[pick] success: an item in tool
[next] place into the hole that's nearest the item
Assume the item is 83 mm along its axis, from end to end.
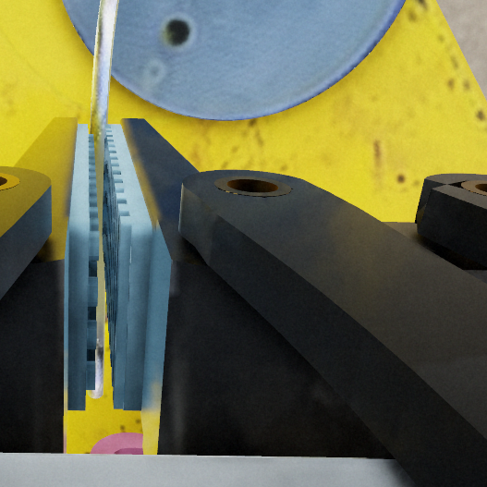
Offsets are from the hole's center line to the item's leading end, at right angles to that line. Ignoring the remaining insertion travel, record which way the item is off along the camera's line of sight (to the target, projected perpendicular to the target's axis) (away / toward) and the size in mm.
Away, 4 mm

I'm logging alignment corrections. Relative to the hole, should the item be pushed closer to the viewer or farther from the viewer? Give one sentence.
It should be pushed closer to the viewer.

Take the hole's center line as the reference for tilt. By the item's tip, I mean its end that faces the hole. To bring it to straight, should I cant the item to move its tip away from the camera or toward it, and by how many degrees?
Tip away from the camera, 3°

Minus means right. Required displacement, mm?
-9 mm
